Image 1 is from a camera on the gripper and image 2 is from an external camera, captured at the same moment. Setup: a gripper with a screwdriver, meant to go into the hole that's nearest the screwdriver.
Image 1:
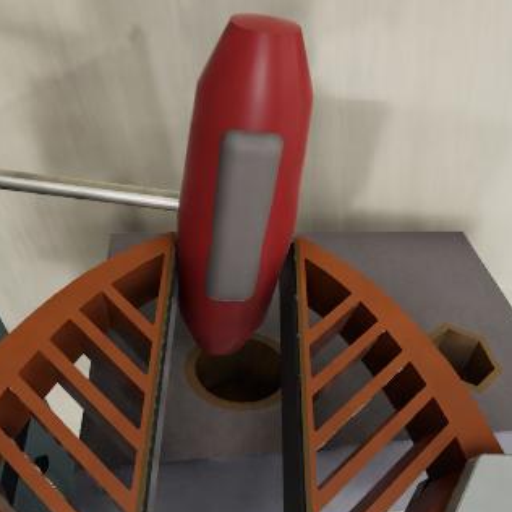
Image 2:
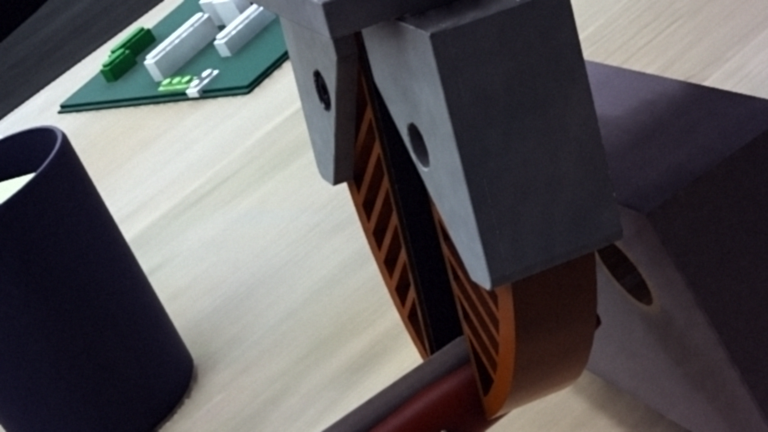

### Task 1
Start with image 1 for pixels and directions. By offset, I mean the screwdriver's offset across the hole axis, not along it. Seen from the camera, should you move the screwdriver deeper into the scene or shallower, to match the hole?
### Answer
Deeper

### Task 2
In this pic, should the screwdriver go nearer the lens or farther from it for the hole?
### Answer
Farther

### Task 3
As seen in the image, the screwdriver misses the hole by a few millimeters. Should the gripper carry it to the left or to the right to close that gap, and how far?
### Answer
To the right, 7 mm

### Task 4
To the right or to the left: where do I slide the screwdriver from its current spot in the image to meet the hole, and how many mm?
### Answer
To the right, 7 mm
